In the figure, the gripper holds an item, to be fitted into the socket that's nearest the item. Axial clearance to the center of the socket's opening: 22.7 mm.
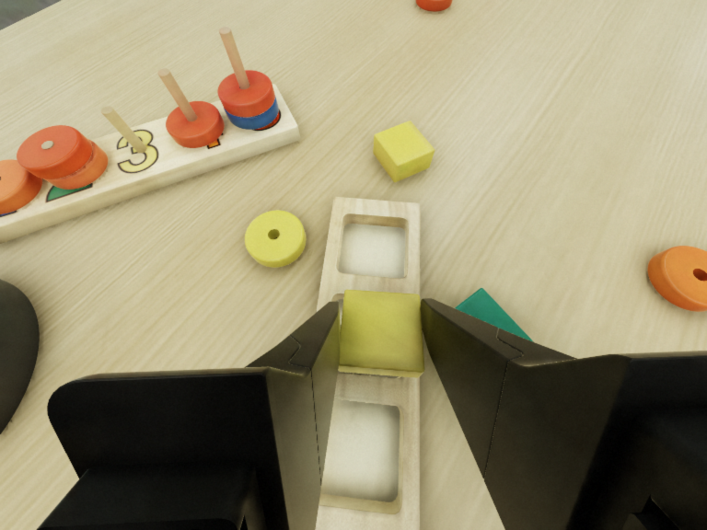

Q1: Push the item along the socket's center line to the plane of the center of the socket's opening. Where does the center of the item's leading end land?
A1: (376, 342)
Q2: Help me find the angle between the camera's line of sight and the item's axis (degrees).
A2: 20°
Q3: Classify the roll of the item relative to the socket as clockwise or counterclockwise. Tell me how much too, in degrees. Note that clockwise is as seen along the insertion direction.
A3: Counterclockwise, 2°
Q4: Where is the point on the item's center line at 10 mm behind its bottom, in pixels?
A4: (381, 327)
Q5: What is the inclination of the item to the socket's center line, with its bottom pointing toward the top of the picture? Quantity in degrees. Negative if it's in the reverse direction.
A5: -11
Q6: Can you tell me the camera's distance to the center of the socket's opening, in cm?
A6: 14.2 cm
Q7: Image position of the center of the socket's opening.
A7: (366, 333)
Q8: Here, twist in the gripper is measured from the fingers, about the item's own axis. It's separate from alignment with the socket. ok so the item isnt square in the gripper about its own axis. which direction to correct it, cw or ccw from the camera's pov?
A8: ccw
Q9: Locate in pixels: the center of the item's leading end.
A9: (379, 336)
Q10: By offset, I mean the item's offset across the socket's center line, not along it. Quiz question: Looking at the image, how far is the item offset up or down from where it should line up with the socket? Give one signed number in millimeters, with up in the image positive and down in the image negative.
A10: -5 mm
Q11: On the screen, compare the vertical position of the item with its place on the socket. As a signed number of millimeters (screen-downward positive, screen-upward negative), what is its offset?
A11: +5 mm
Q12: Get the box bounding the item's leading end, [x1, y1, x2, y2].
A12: [337, 299, 419, 378]
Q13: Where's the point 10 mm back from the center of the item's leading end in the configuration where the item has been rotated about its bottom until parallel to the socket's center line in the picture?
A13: (381, 332)
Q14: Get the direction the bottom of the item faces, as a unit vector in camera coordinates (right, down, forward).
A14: [-0.01, 0.56, 0.83]
